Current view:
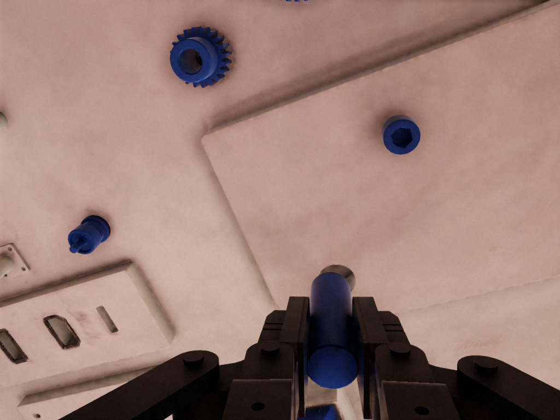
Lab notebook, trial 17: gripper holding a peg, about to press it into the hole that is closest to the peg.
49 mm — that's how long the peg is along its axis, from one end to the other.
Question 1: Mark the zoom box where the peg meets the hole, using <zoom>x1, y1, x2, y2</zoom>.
<zoom>230, 150, 500, 420</zoom>
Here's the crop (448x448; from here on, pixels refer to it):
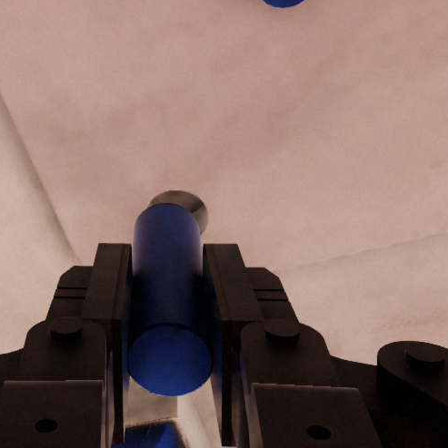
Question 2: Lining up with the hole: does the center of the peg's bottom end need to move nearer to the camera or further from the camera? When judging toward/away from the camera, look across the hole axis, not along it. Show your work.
Leading end at (166, 231), hole at (176, 217)
Gap along the axis ≈ 18.0 mm
Pushed straight in, it lands at (167, 192)
Its miss has a component of 24.6 px nearer to the camera
Scale that way ≈ 3.17 px/mm
Offset = 24.6 / 3.17 = 7.8 mm
=> Further
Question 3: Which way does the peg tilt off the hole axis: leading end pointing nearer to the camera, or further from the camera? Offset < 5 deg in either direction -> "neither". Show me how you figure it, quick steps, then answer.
If it were straight, the peg would be seen about 35° from end-on
It's seen about 28° from end-on
Its rear end leans 35 - 28 = 7° nearer to the camera, so its leading end points further from the camera
=> Further
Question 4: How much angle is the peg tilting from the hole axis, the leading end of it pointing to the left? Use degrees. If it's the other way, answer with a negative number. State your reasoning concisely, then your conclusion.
Leading end at (166, 231)
30 mm back along its center line: (168, 301)
If it were straight, that would be at (165, 314)
The difference has a component of 3.0 px to the right
At about 4.89 px/mm, that's 3.0 / 4.89 = 0.6 mm
Its rear end leans asin(0.6 / 30) = 1° that way, so its leading end points to the left
=> +1
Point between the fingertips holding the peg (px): (168, 301)
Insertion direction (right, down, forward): [0.11, -0.41, 0.90]
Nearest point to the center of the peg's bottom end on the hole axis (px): (176, 258)
